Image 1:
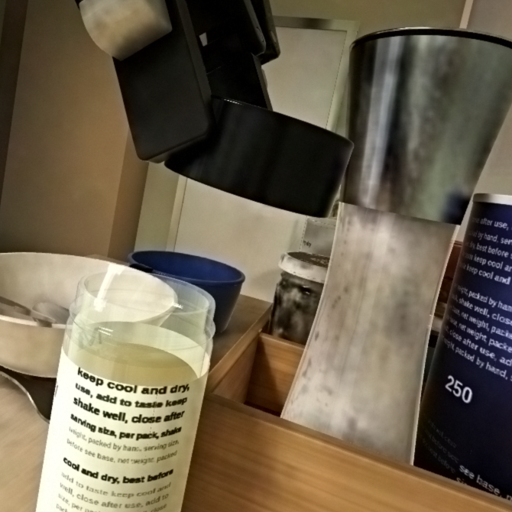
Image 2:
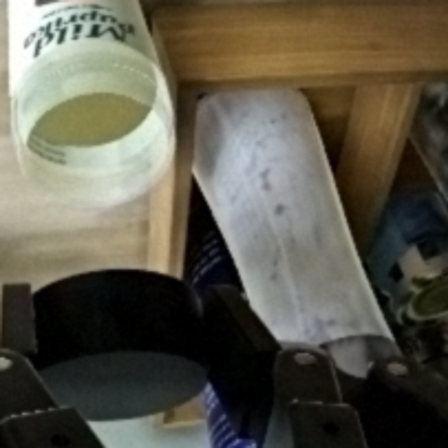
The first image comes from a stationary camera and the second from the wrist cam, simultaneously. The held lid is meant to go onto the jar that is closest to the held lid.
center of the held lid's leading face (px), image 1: (245, 189)
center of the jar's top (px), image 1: (148, 289)
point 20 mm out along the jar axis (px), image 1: (159, 228)
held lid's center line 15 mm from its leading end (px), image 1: (262, 139)
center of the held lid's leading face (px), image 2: (109, 317)
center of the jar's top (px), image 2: (97, 152)
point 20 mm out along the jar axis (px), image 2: (105, 204)
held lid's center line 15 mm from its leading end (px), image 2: (113, 369)
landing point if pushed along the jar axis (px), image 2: (96, 215)
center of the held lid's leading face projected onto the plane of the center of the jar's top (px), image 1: (220, 312)
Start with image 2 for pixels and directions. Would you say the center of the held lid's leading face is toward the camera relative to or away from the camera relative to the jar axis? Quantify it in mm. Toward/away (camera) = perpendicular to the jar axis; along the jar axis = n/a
24.8 mm away
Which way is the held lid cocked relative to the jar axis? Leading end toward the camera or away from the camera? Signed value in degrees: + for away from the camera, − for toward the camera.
-7
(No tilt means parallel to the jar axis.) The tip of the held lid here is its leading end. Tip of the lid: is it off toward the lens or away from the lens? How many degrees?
Toward the lens, 7°
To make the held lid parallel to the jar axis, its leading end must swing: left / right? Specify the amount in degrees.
2° left
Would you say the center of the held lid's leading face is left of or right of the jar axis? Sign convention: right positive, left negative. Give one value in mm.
-2.8
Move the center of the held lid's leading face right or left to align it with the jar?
right
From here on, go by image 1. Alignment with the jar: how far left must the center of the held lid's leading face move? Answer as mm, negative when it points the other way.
23.2
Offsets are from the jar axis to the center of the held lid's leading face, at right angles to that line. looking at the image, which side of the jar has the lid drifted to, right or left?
right
